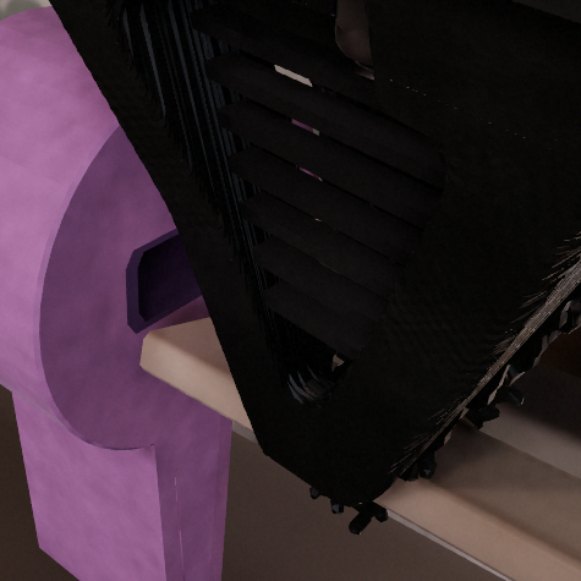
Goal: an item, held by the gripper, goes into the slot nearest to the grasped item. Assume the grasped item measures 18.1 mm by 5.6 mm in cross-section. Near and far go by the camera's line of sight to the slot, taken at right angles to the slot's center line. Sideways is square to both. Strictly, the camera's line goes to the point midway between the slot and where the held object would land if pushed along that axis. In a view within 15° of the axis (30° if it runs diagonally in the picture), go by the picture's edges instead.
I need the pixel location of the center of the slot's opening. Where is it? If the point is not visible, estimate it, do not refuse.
[196, 258]
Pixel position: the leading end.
[189, 340]
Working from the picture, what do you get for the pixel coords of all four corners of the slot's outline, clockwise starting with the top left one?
[137, 255], [249, 196], [248, 261], [139, 325]
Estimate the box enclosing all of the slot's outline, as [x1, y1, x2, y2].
[137, 196, 249, 325]
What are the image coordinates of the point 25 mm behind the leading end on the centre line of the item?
[333, 415]
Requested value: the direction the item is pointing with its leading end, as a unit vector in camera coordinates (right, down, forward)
[-0.67, -0.23, 0.70]
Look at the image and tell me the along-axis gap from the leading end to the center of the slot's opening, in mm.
8.0
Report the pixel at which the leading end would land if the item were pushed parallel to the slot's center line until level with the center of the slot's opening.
[148, 318]
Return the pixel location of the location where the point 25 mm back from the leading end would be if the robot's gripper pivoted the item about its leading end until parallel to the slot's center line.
[337, 421]
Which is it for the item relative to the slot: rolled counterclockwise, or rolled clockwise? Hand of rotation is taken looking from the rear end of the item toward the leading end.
clockwise
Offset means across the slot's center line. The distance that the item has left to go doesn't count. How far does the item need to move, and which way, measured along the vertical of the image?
10.8 mm toward the top
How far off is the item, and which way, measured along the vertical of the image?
10.8 mm toward the bottom
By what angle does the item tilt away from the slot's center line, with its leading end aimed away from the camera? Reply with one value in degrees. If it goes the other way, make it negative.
4
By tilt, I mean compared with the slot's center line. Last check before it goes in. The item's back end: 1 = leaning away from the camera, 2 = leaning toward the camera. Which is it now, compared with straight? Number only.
2
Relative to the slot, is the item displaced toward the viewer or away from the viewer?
Toward the viewer
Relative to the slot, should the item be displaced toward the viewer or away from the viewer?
Away from the viewer
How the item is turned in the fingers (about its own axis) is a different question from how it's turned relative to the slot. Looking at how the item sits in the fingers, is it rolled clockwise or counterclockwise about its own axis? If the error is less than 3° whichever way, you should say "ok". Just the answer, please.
clockwise
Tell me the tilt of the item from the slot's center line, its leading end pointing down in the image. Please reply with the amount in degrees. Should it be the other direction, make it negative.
1
